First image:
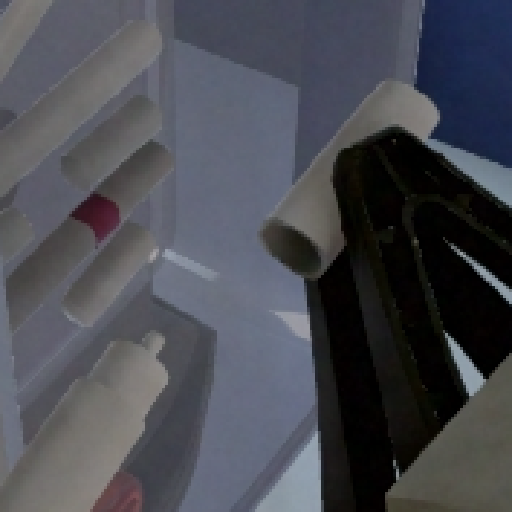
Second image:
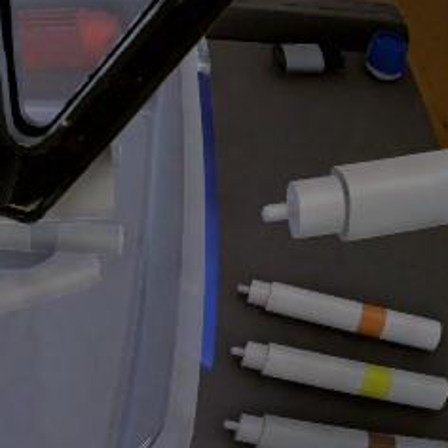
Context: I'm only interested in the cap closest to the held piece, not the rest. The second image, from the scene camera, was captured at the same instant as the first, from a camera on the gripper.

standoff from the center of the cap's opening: 28.2 mm
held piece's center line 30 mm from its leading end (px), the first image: (56, 482)
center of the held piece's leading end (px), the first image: (159, 333)
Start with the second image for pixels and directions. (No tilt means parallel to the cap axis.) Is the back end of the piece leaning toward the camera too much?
Yes
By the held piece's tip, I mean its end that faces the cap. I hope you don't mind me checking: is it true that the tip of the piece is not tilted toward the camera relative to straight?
Yes
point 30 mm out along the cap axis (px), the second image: (269, 168)
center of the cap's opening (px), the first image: (292, 248)
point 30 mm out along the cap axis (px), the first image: (187, 379)
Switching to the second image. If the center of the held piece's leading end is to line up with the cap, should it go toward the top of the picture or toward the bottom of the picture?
up
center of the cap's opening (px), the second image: (112, 179)
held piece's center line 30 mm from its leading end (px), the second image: (403, 193)
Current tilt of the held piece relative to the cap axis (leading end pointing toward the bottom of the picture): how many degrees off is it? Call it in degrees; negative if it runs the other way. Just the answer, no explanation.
2
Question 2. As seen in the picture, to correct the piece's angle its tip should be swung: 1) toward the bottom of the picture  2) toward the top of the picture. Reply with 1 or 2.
2
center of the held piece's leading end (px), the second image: (262, 214)
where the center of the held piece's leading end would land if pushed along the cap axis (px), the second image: (114, 224)
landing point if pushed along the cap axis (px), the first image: (259, 213)
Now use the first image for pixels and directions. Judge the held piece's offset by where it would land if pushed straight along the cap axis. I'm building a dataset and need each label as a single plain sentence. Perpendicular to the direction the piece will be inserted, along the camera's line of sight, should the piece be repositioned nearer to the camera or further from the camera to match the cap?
It should be repositioned further from the camera.
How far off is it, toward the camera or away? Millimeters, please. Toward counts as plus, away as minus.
+2.4 mm
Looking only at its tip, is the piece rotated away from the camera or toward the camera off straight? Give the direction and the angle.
Away from the camera, 5°
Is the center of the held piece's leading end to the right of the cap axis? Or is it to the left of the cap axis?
left
